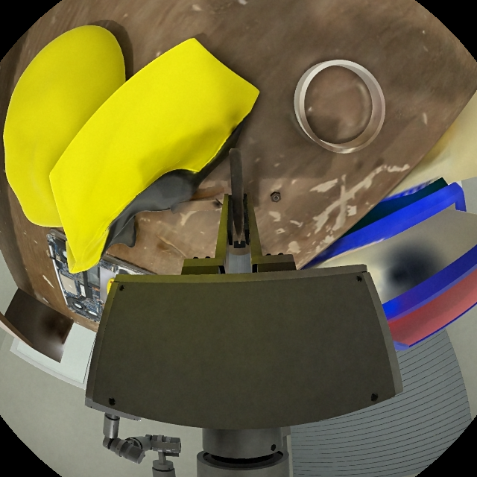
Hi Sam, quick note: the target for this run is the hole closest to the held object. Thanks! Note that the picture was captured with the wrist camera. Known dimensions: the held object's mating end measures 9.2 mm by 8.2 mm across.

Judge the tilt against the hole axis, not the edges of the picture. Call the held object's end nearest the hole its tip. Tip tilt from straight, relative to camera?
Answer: 3° away from the camera.
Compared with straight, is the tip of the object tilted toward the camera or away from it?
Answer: The tip is tilted 3° away from the camera.
